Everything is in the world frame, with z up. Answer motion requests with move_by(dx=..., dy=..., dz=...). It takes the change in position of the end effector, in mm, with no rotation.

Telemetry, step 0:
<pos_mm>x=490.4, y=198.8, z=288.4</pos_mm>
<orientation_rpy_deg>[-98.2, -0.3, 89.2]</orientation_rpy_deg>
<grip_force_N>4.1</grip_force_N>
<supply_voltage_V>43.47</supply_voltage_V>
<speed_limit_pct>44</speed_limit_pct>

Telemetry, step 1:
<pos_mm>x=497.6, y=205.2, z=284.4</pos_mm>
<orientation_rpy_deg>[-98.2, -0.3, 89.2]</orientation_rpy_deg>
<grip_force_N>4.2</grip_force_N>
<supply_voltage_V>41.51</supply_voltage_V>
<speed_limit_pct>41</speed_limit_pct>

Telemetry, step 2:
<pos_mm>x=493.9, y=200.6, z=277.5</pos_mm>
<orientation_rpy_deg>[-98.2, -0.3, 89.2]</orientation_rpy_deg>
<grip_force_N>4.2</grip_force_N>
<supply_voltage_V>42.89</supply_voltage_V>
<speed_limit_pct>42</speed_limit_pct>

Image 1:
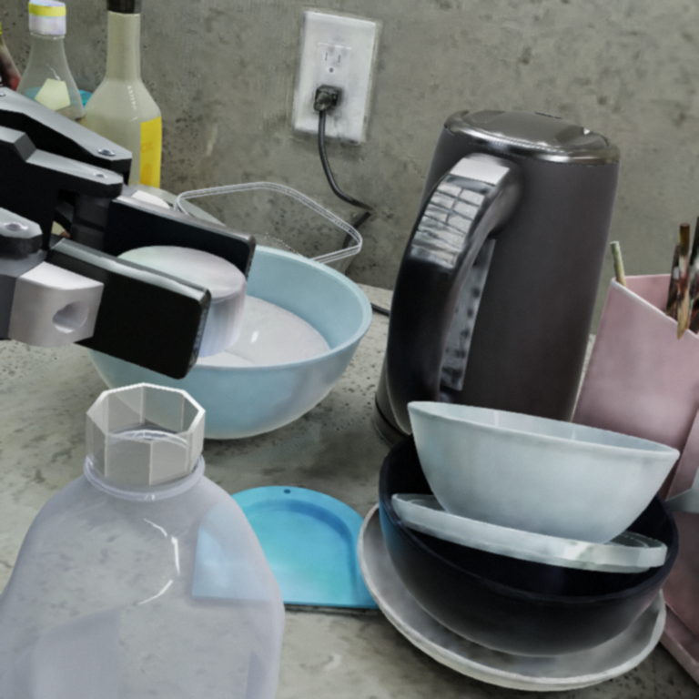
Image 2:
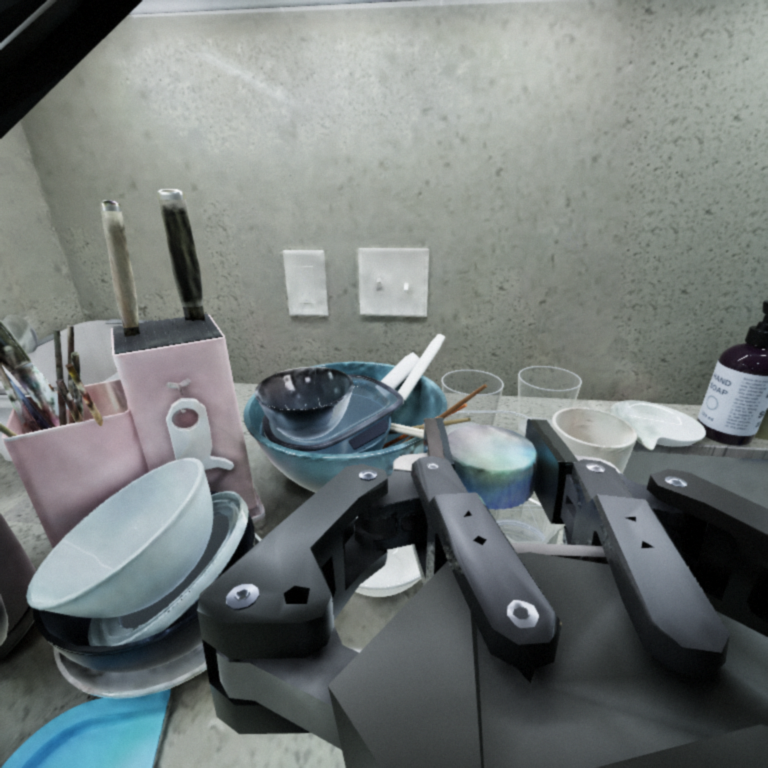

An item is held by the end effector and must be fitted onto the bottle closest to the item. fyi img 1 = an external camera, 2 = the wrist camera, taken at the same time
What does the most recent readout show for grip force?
4.2 N

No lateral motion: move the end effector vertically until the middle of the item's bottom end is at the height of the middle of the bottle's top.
move_by(dx=0.0, dy=0.0, dz=-17.1)
